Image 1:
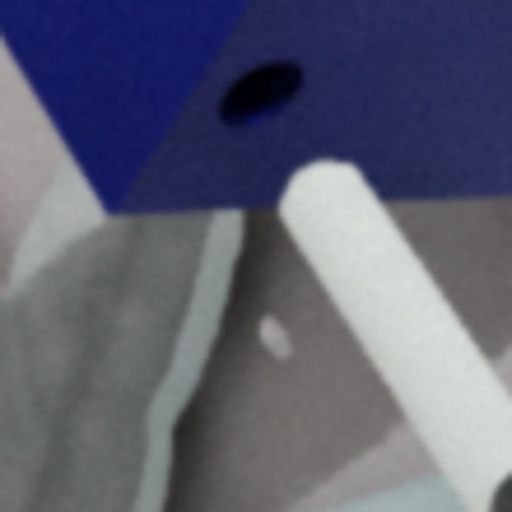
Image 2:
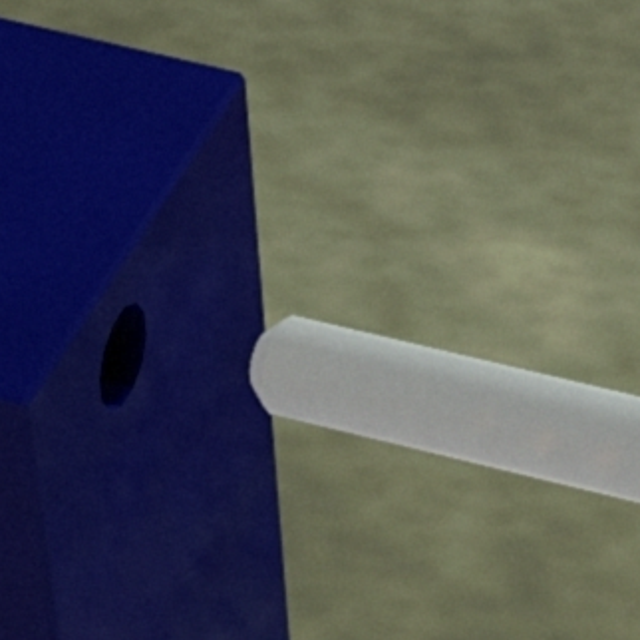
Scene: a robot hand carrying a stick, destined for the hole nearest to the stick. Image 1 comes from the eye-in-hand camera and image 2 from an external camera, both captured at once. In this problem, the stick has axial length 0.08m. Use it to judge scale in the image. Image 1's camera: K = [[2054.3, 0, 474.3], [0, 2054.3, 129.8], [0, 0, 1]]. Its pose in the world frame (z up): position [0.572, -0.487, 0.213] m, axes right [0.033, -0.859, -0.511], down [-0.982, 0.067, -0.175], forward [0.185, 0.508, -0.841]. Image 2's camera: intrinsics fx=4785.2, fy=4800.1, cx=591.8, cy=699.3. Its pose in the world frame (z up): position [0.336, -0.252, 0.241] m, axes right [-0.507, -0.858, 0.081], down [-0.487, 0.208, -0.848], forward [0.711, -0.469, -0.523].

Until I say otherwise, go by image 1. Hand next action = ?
Move the stick 2.2 mm away from the camera. Then slide it straight in.
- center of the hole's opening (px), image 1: [260, 95]
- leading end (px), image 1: [309, 179]
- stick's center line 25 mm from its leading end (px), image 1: [474, 430]
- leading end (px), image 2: [261, 359]
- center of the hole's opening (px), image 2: [123, 356]
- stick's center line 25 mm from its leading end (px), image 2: [596, 439]
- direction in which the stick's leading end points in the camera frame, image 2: [-0.94, -0.24, 0.26]
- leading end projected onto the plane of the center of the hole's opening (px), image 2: [126, 326]
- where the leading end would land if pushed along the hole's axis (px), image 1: [247, 86]

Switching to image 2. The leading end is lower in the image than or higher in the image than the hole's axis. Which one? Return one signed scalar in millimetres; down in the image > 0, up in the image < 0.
-2.1

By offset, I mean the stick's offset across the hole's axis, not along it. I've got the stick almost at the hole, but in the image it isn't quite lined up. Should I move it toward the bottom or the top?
bottom
